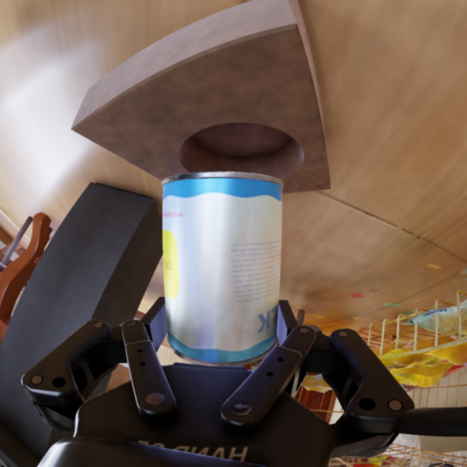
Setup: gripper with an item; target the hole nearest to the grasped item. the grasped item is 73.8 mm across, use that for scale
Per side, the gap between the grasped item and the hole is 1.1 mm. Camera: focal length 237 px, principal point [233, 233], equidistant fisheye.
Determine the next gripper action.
Tilt the item's tail end 16° toward the camera, pivoting on its leading end. Move the item 11 mm right and 6 mm toward the camera. Then guide it straight in.
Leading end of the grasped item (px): [222, 182]
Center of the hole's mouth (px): [241, 161]
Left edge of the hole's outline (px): [179, 160]
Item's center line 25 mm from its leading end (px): [222, 223]
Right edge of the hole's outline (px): [301, 165]
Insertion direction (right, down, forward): [0.03, -0.98, 0.22]
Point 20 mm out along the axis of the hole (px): [240, 191]
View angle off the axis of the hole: 60°
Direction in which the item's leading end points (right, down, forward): [0.01, -1.00, -0.07]
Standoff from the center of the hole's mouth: 12 mm
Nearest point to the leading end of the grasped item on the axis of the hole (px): [241, 179]
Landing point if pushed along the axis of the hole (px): [223, 165]
